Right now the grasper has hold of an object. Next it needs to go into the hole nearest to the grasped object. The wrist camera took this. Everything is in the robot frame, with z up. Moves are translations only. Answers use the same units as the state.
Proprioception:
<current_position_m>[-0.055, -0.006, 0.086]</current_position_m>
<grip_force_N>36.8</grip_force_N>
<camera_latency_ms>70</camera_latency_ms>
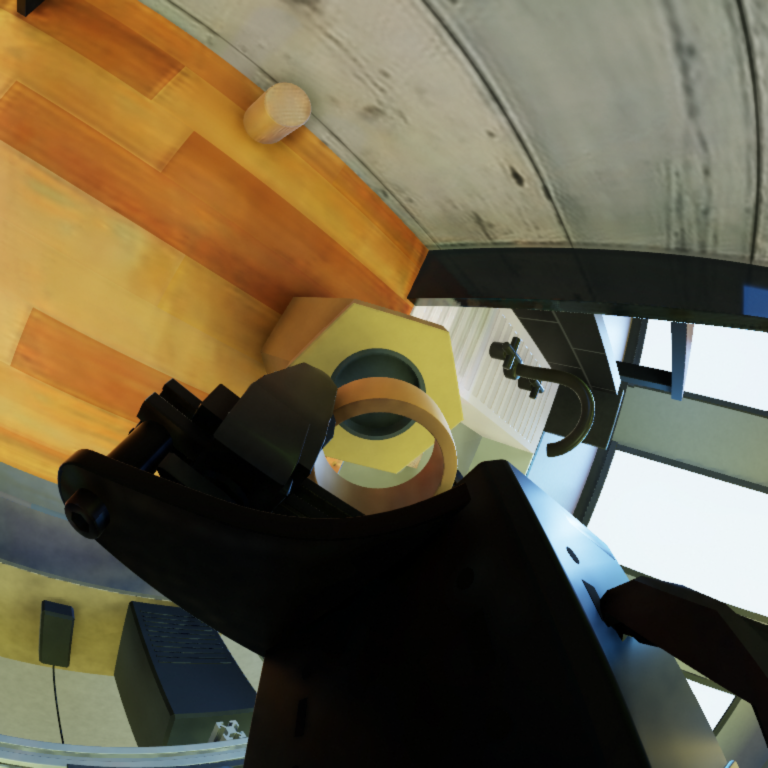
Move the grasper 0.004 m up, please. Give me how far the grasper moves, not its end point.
[0.000, 0.000, 0.004]
